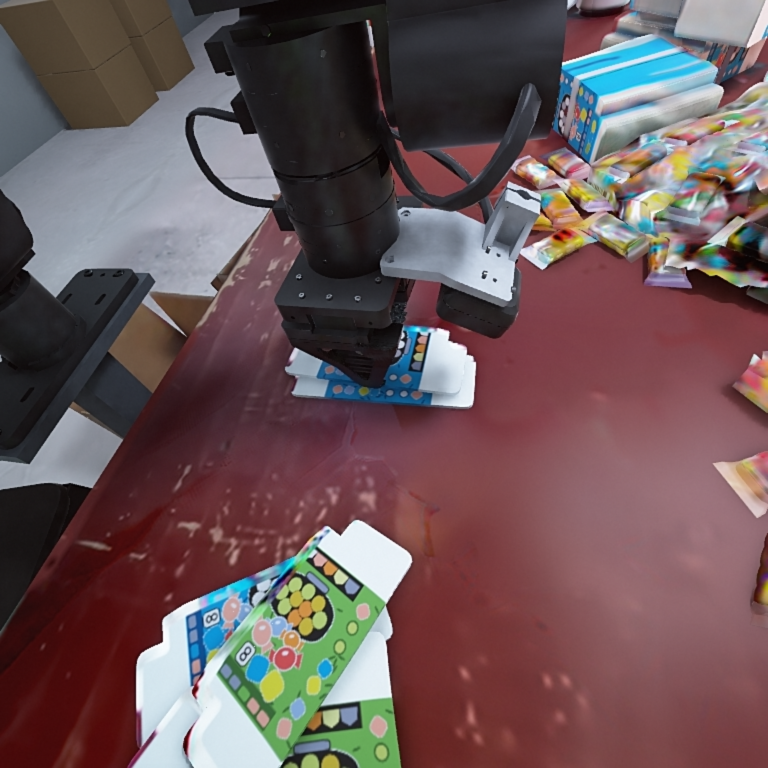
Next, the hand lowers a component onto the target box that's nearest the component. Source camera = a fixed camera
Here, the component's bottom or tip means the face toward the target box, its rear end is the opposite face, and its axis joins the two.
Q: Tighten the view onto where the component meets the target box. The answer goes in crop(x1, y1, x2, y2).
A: crop(130, 200, 500, 570)
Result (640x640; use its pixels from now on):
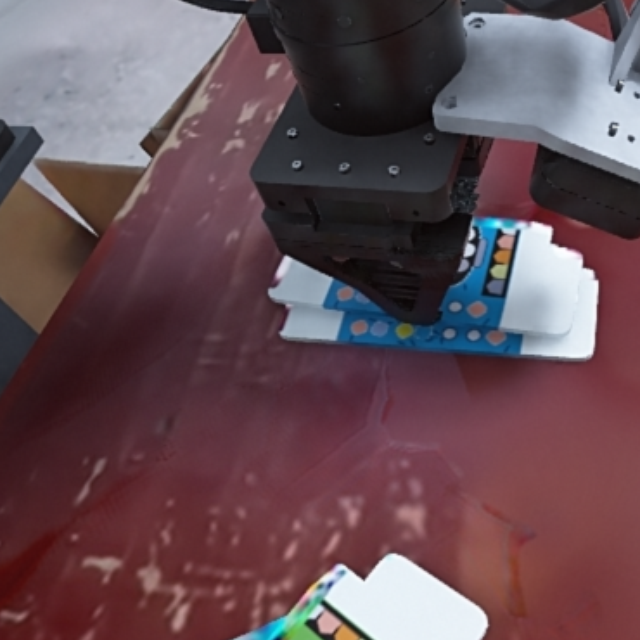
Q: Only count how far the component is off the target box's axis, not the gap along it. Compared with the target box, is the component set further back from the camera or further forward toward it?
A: Further back
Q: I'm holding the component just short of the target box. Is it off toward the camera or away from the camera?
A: It's off away from the camera.
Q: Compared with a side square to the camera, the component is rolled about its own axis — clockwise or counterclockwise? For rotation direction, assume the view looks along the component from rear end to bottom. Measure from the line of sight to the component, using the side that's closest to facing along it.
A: Clockwise
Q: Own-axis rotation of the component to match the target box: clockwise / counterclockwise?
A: Counterclockwise
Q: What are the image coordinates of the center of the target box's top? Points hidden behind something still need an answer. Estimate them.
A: [438, 290]
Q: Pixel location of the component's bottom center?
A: [427, 266]
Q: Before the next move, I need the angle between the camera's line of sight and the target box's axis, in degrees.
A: 39
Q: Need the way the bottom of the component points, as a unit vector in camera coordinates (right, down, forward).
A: [0.15, 0.58, 0.80]
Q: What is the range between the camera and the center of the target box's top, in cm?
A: 32.1 cm
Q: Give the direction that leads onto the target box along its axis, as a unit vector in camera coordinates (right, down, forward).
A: [0.15, 0.57, 0.80]
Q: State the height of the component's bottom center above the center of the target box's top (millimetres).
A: 1
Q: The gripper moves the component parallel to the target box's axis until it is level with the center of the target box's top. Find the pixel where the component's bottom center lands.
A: [427, 267]
